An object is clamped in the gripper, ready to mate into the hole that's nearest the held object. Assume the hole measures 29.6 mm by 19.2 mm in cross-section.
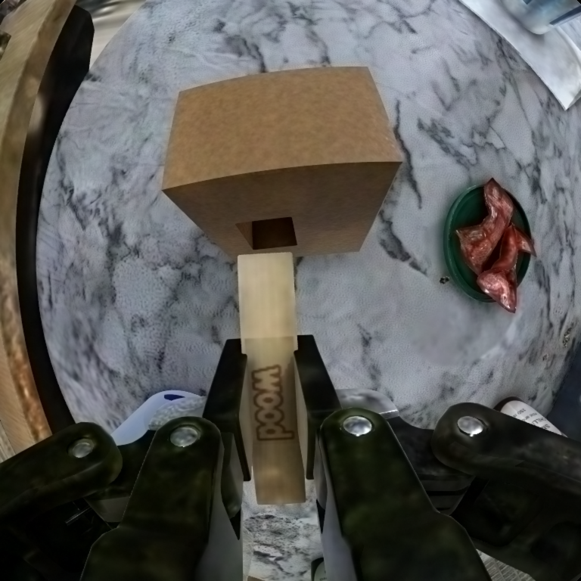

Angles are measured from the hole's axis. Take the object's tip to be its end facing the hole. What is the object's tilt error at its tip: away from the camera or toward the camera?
The tip is off by 5° toward the camera.
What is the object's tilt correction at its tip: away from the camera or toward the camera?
The tip needs 5° away from the camera.
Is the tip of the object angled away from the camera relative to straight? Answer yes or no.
no
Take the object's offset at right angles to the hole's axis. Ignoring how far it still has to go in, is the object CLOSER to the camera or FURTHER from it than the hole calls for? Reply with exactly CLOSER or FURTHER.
CLOSER
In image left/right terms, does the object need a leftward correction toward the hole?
No
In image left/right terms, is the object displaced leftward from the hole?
Yes
